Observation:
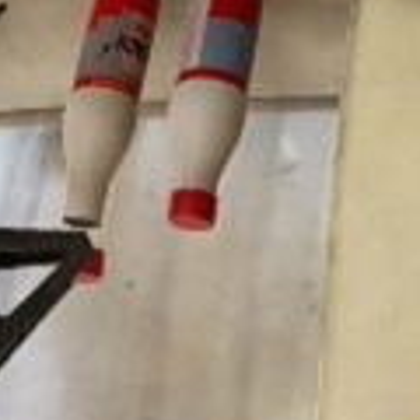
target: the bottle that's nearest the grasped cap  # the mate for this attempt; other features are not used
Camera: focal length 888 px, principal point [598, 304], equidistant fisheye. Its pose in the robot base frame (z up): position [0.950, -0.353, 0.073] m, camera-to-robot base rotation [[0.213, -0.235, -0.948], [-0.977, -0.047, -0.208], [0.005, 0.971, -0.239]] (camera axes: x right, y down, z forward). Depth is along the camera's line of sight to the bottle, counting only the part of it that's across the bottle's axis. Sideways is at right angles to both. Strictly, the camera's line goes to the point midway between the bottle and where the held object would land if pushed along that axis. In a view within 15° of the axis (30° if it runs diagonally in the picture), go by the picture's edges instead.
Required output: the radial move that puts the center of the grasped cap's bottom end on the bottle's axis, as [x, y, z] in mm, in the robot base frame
[3.1, 1.2, 0.0]

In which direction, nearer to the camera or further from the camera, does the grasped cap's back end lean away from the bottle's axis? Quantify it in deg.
0°

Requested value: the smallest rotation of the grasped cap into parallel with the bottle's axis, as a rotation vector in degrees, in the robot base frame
[-5, 3, 0]

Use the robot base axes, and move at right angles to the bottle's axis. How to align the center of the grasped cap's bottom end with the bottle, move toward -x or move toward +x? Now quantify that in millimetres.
Unclear from this view: probably between 2 mm -x and 14 mm +x. I'd look again from closer, or from another side.

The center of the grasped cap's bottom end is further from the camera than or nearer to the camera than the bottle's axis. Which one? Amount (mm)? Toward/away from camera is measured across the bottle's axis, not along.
Unclear from this view: probably between 1 mm nearer and 25 mm further. A closer look or another angle would help.

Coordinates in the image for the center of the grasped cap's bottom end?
[81, 251]

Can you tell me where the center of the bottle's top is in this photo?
[81, 223]

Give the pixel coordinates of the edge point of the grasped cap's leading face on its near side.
[82, 245]

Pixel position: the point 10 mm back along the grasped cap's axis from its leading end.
[80, 270]

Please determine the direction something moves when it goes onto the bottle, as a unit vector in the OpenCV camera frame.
[0.00, -0.97, 0.24]

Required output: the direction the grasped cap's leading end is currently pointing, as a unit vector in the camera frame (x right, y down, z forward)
[-0.09, -0.98, 0.17]

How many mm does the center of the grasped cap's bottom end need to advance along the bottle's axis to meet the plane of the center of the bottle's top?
14 mm

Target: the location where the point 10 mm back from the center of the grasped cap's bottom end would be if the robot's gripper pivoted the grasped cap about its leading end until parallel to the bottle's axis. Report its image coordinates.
[78, 270]

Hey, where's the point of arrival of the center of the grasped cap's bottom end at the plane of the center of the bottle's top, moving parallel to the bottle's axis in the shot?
[85, 225]

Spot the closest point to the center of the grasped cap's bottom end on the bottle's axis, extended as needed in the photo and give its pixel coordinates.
[77, 249]
